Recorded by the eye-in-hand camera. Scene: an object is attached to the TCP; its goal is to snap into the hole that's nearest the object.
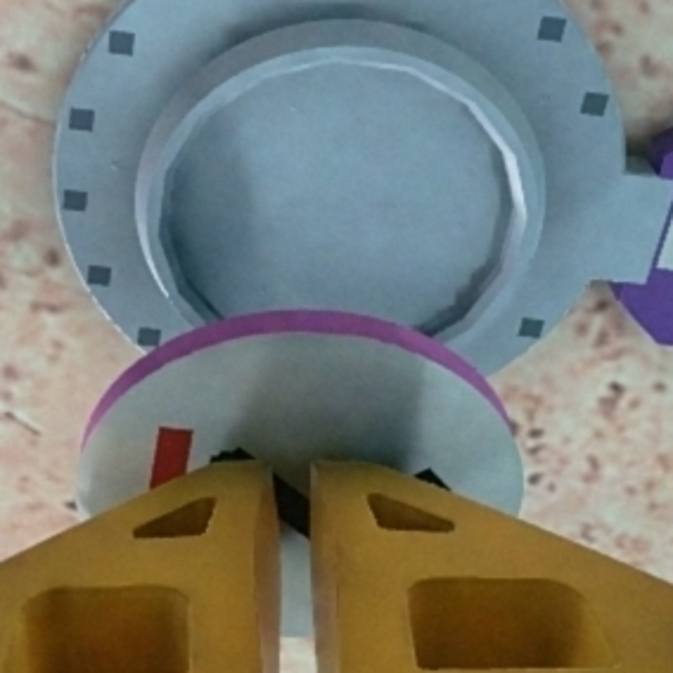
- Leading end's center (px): [297, 470]
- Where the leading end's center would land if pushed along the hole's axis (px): [290, 272]
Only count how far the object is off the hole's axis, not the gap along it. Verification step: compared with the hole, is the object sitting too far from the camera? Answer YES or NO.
YES
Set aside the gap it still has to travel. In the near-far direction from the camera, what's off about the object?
It's too far from the camera.
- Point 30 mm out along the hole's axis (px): [364, 408]
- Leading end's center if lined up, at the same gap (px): [364, 414]
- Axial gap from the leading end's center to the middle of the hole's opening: 30.8 mm
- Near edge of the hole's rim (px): [330, 61]
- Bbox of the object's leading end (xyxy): [81, 306, 515, 606]
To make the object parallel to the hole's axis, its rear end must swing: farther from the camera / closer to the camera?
Closer
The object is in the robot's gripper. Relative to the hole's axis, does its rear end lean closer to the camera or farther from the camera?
Farther
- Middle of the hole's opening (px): [341, 225]
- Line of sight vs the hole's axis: 33°
